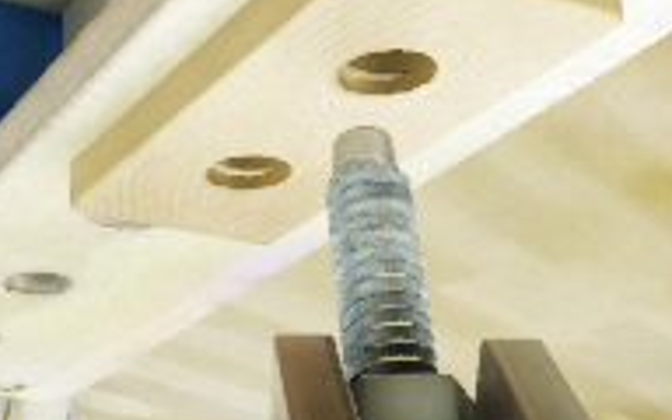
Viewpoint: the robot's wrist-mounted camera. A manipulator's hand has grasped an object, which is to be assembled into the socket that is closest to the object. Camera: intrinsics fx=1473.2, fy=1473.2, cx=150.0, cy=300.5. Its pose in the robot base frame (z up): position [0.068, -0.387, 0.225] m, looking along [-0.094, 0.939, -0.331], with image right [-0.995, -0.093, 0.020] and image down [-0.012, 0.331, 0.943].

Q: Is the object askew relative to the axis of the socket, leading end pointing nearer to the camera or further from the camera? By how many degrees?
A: Further, 15°
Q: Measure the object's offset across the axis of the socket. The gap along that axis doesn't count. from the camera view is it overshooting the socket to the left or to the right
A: to the left
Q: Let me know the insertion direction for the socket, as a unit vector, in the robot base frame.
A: [0.00, 0.00, -1.00]
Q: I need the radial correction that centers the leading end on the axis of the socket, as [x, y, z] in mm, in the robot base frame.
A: [-4.1, -0.7, 0.0]
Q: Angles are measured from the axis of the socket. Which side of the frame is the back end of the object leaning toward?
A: Right
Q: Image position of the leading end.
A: (361, 143)
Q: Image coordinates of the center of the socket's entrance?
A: (387, 74)
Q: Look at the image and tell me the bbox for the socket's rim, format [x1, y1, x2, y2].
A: [338, 50, 438, 97]
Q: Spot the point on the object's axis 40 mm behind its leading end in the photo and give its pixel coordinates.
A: (394, 399)
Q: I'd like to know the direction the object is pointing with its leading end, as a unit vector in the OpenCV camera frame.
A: [-0.02, -0.83, 0.56]
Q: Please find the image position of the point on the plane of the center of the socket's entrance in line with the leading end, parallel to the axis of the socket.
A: (356, 76)
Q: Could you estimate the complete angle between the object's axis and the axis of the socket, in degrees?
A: 15°
